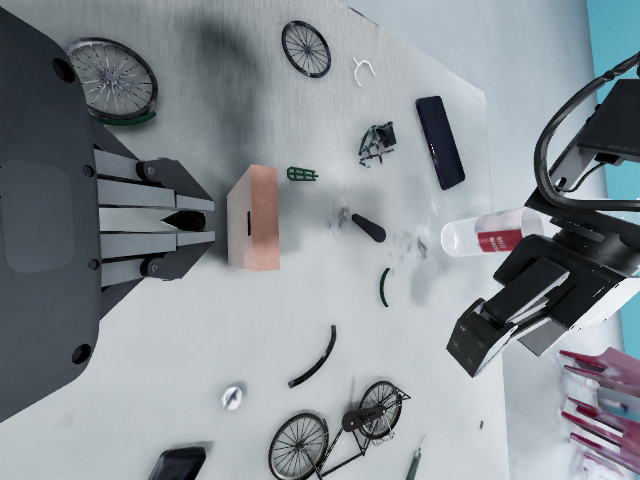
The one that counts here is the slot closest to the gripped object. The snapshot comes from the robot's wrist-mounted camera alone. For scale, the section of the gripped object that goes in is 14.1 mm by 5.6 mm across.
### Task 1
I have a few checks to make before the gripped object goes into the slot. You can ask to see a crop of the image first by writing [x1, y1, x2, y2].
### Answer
[130, 120, 280, 270]
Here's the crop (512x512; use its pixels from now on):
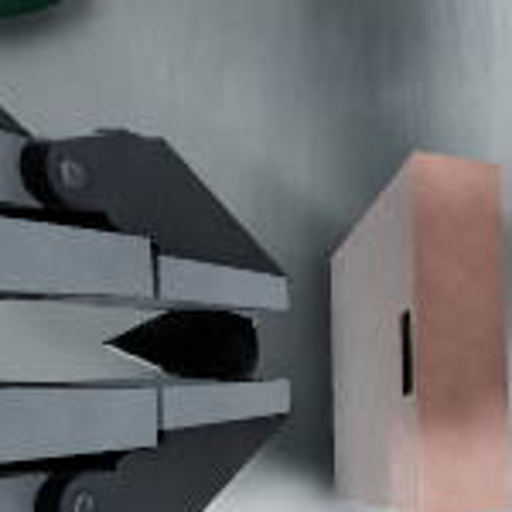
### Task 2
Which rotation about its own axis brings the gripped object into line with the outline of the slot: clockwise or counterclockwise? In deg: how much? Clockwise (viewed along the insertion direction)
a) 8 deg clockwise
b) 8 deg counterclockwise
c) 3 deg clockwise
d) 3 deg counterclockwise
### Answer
a
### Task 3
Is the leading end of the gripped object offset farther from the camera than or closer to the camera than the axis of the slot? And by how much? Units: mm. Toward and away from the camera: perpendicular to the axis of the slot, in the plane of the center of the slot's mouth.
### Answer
Unclear from this view: probably between 4.0 mm closer and 8.0 mm farther. I'd look again from closer, or from another side.
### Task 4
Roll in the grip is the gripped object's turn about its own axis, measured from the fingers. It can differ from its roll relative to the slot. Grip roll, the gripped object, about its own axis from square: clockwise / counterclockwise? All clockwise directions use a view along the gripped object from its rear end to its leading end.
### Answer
Counterclockwise
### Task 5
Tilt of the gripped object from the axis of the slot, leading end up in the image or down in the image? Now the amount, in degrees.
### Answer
0 deg
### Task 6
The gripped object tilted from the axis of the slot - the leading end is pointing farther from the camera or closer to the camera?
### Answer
Closer
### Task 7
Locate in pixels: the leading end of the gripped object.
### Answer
(260, 348)
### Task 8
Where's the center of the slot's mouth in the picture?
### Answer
(406, 353)
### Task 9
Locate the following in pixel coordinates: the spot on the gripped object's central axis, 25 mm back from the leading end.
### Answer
(108, 343)
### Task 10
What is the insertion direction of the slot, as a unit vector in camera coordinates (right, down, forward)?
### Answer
[0.86, -0.01, 0.50]
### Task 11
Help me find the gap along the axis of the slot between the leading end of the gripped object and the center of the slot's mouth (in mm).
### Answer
26.5 mm
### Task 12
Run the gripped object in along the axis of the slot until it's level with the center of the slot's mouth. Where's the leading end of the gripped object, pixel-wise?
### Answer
(402, 351)
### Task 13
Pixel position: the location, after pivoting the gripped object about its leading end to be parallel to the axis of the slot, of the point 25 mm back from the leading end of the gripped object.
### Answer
(101, 344)
